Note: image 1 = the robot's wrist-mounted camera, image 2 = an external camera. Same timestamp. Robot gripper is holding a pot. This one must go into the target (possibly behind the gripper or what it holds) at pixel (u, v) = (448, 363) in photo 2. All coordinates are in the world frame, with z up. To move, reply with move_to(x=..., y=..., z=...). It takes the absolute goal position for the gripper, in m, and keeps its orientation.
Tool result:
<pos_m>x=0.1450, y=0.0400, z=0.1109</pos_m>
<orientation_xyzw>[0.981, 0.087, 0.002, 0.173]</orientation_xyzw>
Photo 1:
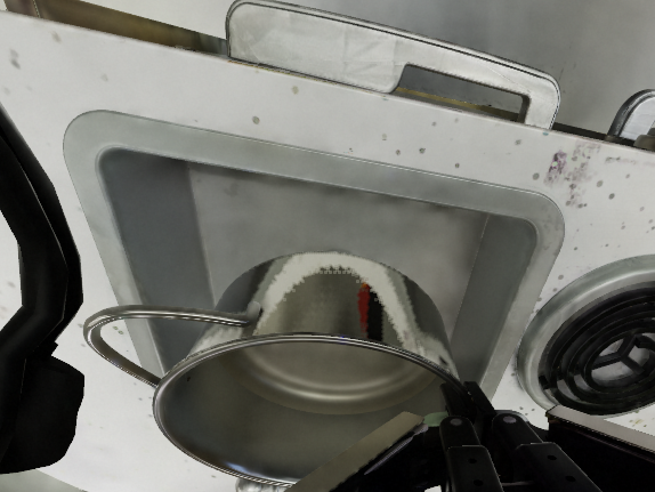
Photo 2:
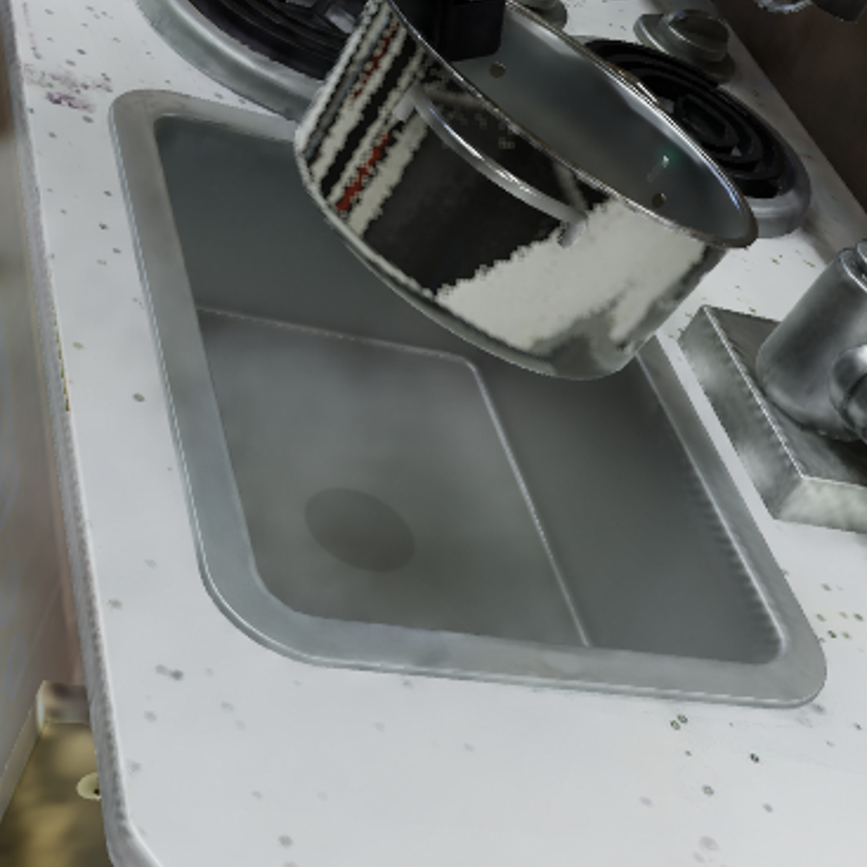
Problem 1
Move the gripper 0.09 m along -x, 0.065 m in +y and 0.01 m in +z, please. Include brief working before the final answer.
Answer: Now at x=0.1450, y=0.0400, z=0.1109
Move by x=-0.0900, y=0.0650, z=0.0100
x: 0.1450 - 0.0900 = 0.0550
y: 0.0400 + 0.0650 = 0.1050
z: 0.1109 + 0.0100 = 0.1209
Answer: move_to(x=0.0550, y=0.1050, z=0.1209)
